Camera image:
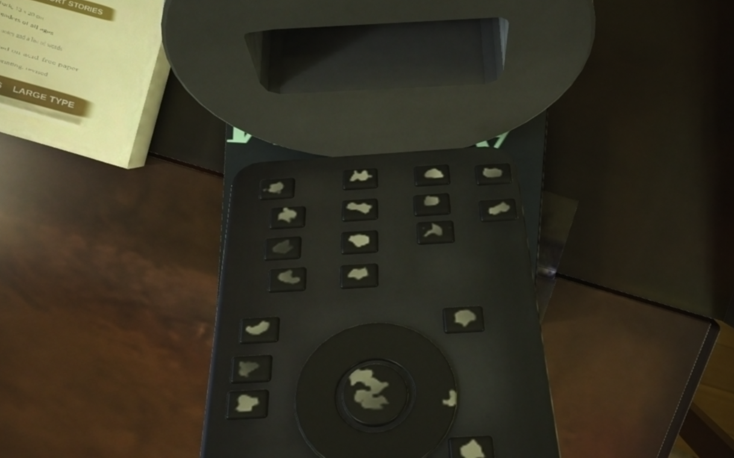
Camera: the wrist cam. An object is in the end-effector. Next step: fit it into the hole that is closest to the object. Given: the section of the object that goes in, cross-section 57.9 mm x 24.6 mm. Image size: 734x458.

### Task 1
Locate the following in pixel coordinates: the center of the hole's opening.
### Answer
(378, 58)
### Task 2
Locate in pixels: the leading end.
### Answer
(376, 186)
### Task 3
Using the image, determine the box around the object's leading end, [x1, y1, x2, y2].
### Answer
[242, 142, 503, 225]
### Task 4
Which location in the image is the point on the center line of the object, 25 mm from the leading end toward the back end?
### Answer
(378, 284)
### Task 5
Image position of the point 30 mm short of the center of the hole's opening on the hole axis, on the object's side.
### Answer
(379, 172)
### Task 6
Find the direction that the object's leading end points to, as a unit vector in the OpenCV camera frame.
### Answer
[-0.01, -0.80, 0.60]
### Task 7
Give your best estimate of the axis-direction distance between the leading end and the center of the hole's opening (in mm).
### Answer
33.6
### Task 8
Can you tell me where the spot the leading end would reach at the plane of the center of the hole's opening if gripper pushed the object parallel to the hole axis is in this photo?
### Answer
(374, 57)
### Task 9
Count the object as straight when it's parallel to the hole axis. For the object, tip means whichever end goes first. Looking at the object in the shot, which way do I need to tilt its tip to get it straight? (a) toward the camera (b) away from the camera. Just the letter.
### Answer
a
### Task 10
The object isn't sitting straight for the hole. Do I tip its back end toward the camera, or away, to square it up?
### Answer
Away
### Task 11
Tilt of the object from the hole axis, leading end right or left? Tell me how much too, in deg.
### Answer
0°
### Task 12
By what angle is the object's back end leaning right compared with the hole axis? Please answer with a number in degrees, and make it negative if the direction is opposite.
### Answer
0
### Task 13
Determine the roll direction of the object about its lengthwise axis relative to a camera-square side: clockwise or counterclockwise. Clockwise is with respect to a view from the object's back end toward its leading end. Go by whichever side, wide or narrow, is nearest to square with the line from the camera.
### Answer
counterclockwise
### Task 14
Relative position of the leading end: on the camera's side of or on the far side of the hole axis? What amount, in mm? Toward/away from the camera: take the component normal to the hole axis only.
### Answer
0.3 mm to the camera's side
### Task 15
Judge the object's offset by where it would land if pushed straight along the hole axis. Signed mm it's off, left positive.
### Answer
0.8 mm
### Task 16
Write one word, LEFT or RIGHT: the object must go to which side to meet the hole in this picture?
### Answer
RIGHT
